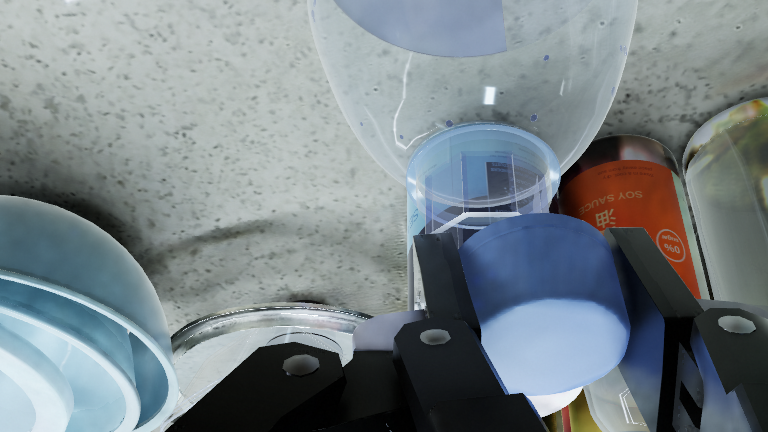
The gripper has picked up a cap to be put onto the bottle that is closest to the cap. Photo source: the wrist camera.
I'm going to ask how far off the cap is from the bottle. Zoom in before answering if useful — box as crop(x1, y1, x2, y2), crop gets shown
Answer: crop(358, 22, 768, 432)
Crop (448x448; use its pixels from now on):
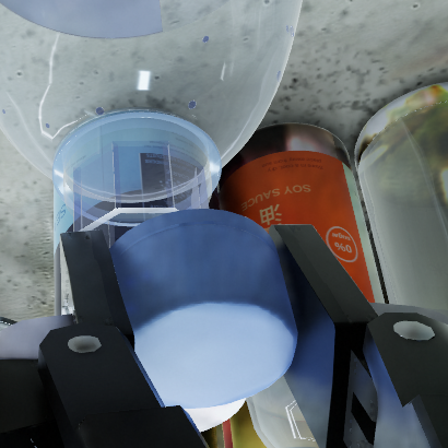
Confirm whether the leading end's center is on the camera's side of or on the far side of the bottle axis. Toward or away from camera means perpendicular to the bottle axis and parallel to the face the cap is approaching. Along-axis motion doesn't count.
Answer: Far side
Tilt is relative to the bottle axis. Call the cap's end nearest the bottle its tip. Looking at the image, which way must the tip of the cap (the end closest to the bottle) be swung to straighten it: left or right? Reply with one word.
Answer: right
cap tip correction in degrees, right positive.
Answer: 4
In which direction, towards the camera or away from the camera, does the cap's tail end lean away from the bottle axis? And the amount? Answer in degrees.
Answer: Towards, 5°
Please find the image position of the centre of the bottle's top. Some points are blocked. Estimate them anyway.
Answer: (141, 250)
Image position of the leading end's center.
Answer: (188, 270)
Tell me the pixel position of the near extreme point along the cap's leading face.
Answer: (183, 208)
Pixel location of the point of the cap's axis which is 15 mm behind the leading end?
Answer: (201, 341)
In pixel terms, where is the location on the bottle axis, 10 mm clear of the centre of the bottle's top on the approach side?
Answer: (144, 298)
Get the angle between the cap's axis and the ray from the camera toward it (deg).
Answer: 50°
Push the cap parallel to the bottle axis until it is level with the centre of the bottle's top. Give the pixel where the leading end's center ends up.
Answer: (186, 252)
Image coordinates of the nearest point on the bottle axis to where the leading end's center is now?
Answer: (142, 267)
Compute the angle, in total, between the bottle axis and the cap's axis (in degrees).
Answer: 7°
